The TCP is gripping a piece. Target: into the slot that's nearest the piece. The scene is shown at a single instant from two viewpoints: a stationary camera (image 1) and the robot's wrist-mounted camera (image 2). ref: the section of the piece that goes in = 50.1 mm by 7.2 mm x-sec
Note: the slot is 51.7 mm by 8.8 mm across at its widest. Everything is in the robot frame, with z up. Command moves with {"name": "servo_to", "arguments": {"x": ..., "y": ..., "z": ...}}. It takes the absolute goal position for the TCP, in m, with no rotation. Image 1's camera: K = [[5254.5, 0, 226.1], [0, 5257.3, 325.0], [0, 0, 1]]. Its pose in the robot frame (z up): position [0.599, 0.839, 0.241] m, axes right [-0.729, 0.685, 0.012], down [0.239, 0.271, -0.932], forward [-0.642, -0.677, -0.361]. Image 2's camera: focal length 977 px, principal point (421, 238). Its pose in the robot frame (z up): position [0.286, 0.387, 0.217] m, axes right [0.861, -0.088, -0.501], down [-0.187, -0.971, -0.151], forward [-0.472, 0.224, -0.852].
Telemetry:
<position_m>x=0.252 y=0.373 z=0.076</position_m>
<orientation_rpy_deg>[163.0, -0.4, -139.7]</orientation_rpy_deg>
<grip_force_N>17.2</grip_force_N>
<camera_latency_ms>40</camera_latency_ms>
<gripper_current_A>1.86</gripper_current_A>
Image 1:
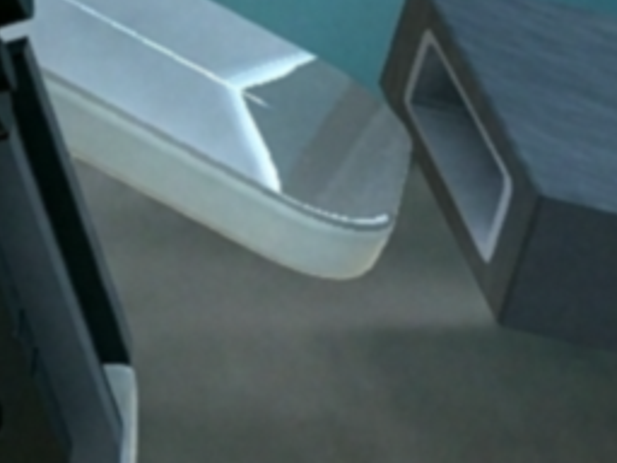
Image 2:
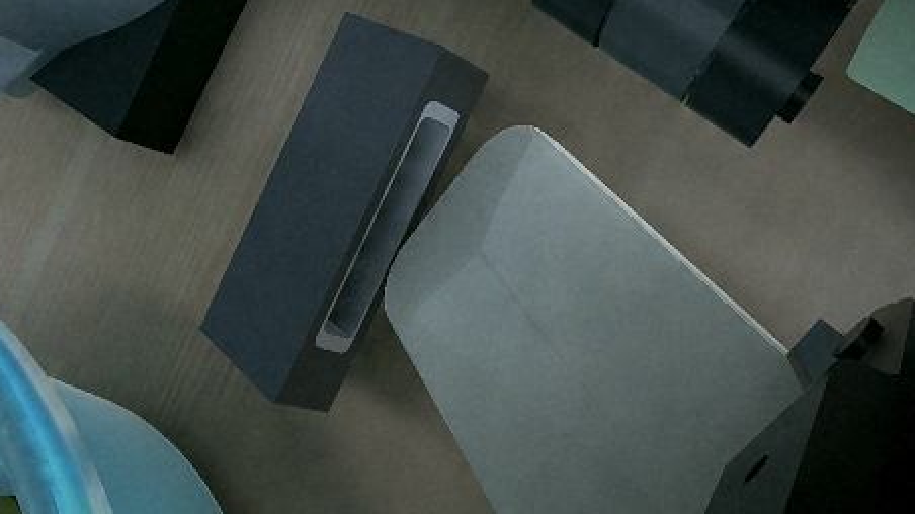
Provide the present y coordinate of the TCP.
0.373
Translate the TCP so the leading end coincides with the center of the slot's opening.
{"name": "servo_to", "arguments": {"x": 0.238, "y": 0.369, "z": 0.080}}
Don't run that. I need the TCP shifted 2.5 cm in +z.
{"name": "servo_to", "arguments": {"x": 0.252, "y": 0.373, "z": 0.101}}
